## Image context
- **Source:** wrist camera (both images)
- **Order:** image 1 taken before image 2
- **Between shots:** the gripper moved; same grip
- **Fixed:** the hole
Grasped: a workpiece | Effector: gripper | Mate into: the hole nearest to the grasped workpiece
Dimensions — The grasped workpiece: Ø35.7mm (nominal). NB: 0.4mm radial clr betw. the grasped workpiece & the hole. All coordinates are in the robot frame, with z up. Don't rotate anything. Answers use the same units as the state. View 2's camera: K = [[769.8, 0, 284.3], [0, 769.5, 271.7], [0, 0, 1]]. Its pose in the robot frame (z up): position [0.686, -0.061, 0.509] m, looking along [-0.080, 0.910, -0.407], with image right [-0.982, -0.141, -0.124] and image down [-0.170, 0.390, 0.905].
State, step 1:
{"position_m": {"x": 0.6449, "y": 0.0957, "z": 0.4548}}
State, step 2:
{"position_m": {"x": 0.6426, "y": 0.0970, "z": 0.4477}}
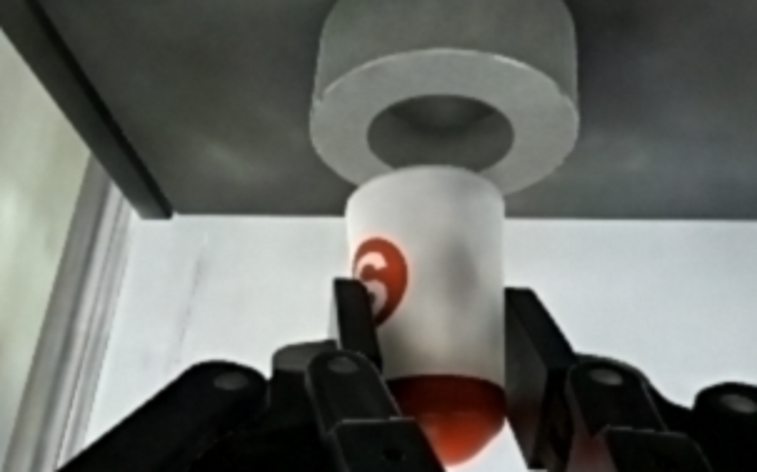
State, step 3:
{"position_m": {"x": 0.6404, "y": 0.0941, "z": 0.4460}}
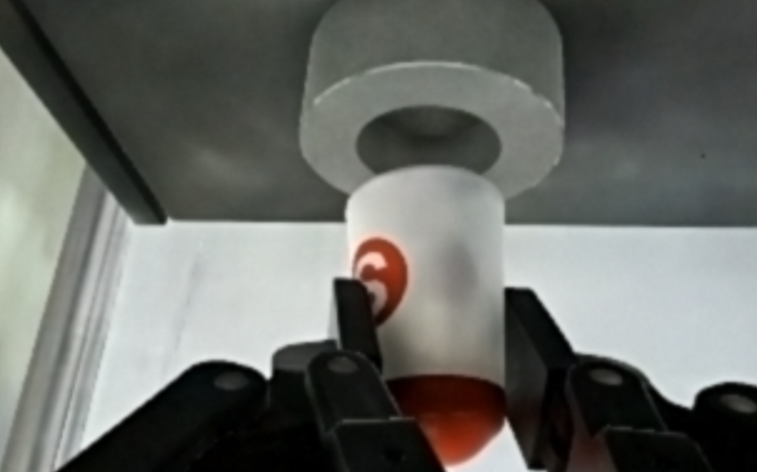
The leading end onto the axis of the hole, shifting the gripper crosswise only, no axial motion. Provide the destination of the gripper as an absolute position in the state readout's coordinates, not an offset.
{"x": 0.6373, "y": 0.1042, "z": 0.4460}

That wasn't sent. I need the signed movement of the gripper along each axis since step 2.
{"x": -0.0022, "y": -0.0029, "z": -0.0017}

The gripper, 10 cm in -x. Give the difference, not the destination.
{"x": -0.1000, "y": 0.0000, "z": 0.0000}
